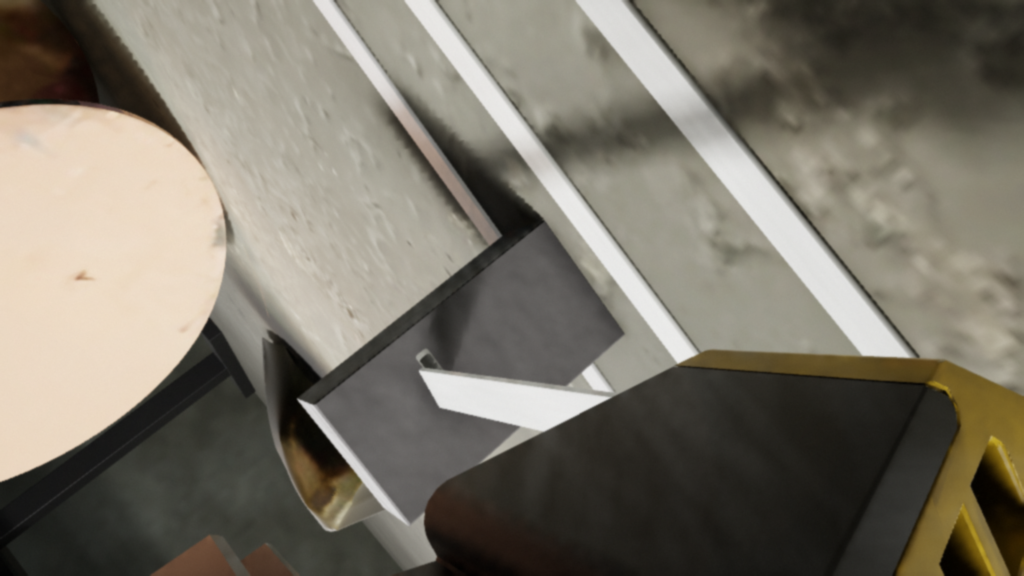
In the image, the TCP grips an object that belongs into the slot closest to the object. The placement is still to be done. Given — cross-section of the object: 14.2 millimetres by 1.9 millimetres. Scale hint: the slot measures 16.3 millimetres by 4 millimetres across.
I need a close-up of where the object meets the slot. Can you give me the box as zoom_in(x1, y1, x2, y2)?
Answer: zoom_in(380, 350, 480, 450)
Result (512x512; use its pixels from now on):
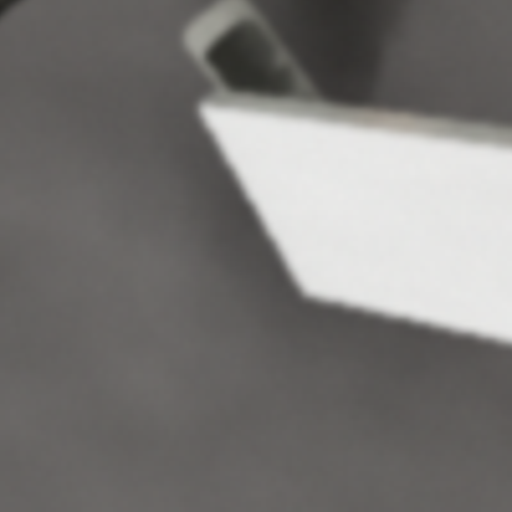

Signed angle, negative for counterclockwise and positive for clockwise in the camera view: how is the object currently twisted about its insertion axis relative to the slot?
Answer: 6.6°

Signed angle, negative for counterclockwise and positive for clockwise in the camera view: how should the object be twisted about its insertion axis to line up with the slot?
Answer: -6.6°

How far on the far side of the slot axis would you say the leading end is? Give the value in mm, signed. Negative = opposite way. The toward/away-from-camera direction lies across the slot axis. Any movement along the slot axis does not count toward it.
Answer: -3

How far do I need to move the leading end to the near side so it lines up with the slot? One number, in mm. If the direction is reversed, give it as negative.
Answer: -3

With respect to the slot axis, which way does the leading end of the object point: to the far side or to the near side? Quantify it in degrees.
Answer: Near side, 5.4 degrees

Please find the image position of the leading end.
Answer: (264, 192)

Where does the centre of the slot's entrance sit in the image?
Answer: (301, 134)

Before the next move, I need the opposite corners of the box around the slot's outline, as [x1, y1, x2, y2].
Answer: [199, 12, 402, 255]

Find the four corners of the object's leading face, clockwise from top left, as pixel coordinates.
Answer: (196, 103), (221, 87), (331, 280), (306, 297)

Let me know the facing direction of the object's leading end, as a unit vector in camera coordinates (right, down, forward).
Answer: [-0.44, 0.03, 0.90]

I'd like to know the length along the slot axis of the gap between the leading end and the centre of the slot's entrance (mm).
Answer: 4 mm

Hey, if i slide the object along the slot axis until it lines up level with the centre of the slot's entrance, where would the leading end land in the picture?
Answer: (245, 189)

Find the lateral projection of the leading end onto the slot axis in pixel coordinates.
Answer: (320, 136)
